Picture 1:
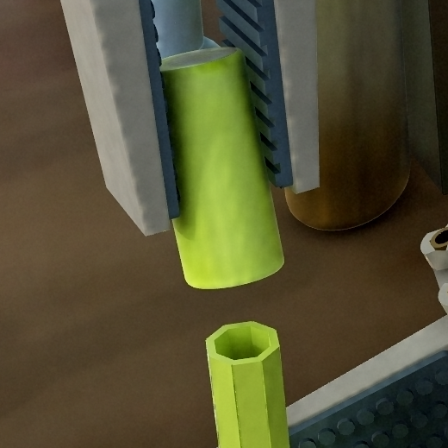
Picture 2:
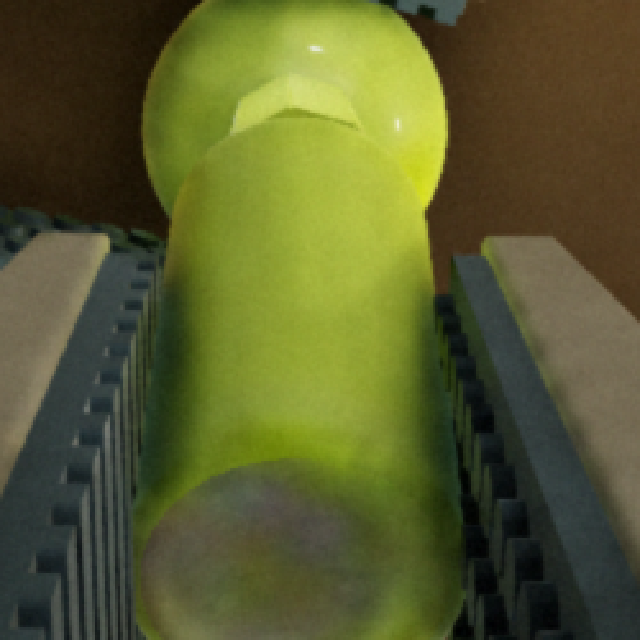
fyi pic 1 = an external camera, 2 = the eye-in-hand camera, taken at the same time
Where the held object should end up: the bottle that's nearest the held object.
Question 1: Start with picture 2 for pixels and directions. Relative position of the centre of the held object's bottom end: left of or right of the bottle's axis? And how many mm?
left, 0.4 mm
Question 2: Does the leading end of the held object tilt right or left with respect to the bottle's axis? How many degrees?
right, 1°
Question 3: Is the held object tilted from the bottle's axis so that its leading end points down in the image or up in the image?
up
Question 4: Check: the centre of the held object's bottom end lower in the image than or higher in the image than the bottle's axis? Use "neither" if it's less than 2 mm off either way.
neither
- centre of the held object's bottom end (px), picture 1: (235, 274)
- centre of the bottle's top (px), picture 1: (242, 342)
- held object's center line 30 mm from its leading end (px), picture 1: (199, 98)
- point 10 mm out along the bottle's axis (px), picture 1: (236, 293)
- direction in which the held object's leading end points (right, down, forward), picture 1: [0.20, 0.95, 0.25]
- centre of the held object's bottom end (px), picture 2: (298, 230)
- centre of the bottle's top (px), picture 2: (300, 195)
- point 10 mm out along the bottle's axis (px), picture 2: (303, 215)
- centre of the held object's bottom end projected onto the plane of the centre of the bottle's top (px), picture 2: (295, 202)
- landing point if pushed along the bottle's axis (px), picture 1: (243, 340)
